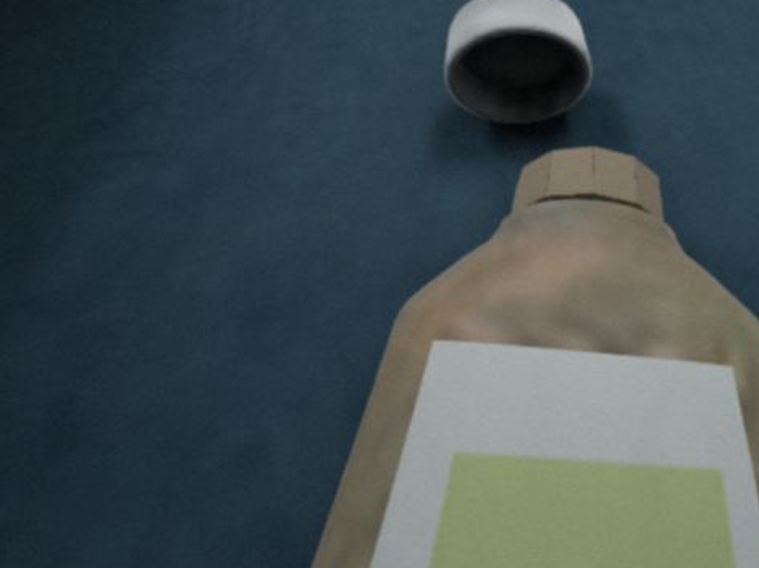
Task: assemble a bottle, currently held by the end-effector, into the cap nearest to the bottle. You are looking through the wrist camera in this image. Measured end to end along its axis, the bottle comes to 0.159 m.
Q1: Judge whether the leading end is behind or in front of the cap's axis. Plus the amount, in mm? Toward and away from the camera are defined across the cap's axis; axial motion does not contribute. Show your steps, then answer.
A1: Leading end at (587, 193), cap at (520, 83)
Gap along the axis ≈ 34.6 mm
Pushed straight in, it lands at (569, 84)
Its miss has a component of 7.3 px away from the viewer
Scale that way ≈ 2.21 px/mm
Offset = 7.3 / 2.21 = 3.3 mm
Final answer: 3.3 mm behind
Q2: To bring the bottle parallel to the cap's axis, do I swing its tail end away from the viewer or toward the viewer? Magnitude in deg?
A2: 12° away
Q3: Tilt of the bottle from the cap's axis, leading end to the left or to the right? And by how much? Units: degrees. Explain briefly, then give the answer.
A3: Leading end at (587, 193)
50 mm back along its center line: (576, 458)
If it were straight, that would be at (630, 449)
The difference has a component of 55.9 px to the left
At about 5.9 px/mm, that's 55.9 / 5.9 = 9.5 mm
Its tail end leans asin(9.5 / 50) = 11° that way, so its leading end points to the right
Final answer: 11° right
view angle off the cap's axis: 50°
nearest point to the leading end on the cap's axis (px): (530, 195)
